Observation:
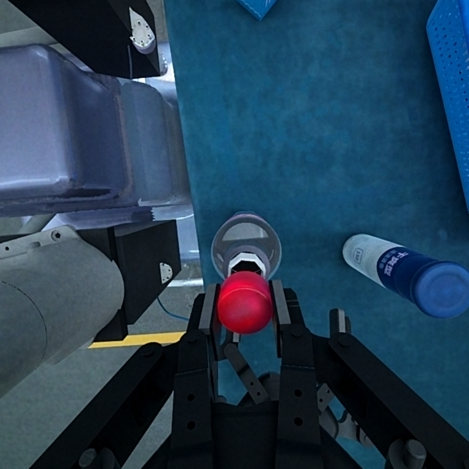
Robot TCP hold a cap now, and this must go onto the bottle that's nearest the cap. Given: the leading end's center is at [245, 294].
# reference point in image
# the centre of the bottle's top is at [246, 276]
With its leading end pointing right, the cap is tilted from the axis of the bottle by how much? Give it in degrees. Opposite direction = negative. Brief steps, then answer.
Leading end at [245, 294]
10 mm back along its center line: [245, 302]
If it were straight, that would be at [245, 300]
The difference has a component of 0.3 px left
At about 1.79 px/mm, that's 0.3 / 1.79 = 0.2 mm
Its back end leans asin(0.2 / 10) = 1° that way, so its leading end points right
So: 1
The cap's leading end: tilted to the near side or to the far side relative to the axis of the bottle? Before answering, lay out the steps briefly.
If it were straight, the cap would be seen about 20° from end-on
It's seen about 27° from end-on
Its back end leans 27 - 20 = 7° to the far side, so its leading end points to the near side
So: near side
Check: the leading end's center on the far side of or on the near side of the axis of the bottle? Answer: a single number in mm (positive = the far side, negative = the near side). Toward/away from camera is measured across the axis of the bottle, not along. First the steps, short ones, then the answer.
Leading end at [245, 294], bottle at [246, 276]
Gap along the axis ≈ 6.9 mm
Pushed straight on, it lands at [245, 290]
Its miss has a component of 14.0 px to the far side
Scale that way ≈ 1.57 px/mm
Offset = 14.0 / 1.57 = 8.9 mm
So: 8.9
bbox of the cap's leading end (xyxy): [220, 271, 270, 316]
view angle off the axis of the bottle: 16 degrees
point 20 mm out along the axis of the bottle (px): [246, 286]
